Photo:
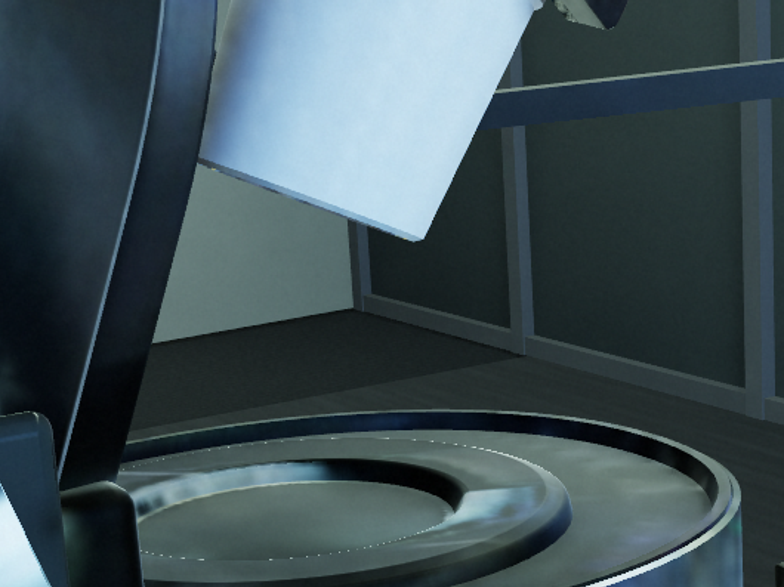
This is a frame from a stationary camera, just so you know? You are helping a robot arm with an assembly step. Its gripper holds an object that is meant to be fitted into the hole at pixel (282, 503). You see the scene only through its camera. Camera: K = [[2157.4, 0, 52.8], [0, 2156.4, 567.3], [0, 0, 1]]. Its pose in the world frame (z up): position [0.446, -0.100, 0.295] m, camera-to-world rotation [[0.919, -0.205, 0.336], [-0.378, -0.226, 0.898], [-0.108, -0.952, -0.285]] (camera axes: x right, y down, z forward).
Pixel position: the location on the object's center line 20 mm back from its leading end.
(352, 72)
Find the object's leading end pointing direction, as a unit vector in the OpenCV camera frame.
[-0.34, 0.92, 0.18]
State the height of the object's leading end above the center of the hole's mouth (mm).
44.1
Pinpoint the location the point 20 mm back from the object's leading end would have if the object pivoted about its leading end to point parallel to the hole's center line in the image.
(293, 65)
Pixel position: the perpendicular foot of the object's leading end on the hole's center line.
(259, 213)
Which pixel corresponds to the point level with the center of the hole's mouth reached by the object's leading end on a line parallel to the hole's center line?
(325, 487)
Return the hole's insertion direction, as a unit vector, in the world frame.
[0.00, 0.00, -1.00]
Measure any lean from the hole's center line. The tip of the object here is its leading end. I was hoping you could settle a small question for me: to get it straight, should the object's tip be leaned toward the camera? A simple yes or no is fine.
No
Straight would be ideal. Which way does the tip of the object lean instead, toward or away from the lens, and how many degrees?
Toward the lens, 8°
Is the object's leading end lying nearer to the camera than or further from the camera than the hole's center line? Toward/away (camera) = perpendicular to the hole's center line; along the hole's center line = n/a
further
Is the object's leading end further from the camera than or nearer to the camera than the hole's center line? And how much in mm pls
7.3 mm further
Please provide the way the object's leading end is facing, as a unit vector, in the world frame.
[-0.44, 0.08, -0.90]
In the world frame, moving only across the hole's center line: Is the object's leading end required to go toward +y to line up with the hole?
no
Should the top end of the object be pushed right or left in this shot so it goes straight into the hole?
Left.
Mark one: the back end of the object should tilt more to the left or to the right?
left
